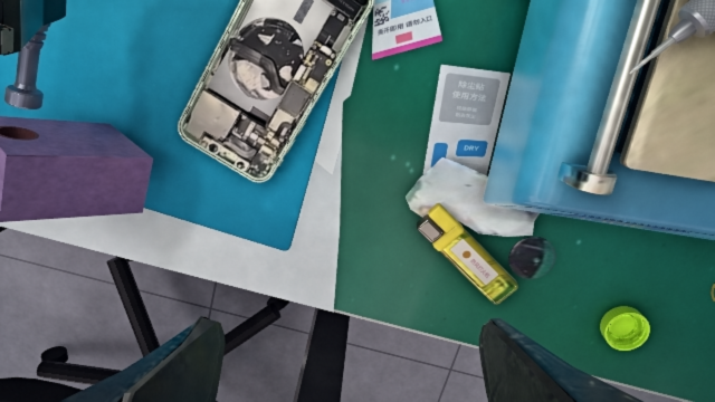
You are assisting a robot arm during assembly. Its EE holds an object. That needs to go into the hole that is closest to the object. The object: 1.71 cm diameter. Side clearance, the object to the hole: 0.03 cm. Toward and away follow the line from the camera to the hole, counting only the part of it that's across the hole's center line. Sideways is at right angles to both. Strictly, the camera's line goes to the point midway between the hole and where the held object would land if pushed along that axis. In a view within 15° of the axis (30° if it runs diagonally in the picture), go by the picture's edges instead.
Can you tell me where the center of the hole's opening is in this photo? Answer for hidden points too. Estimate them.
(16, 133)

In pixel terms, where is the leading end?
(23, 104)

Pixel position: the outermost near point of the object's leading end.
(22, 109)

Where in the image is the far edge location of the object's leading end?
(23, 100)

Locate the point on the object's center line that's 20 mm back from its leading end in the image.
(27, 68)

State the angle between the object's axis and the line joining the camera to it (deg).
74

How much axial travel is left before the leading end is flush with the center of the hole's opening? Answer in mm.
18 mm

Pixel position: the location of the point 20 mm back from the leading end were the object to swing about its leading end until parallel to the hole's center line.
(27, 68)

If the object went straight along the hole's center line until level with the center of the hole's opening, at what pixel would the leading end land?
(19, 135)

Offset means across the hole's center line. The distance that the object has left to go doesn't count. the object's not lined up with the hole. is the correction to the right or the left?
to the left

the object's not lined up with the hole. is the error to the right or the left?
to the right

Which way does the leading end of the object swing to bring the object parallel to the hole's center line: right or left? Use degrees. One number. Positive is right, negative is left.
0

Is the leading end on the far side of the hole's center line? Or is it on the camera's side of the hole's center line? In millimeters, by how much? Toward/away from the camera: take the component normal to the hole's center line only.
4 mm to the camera's side
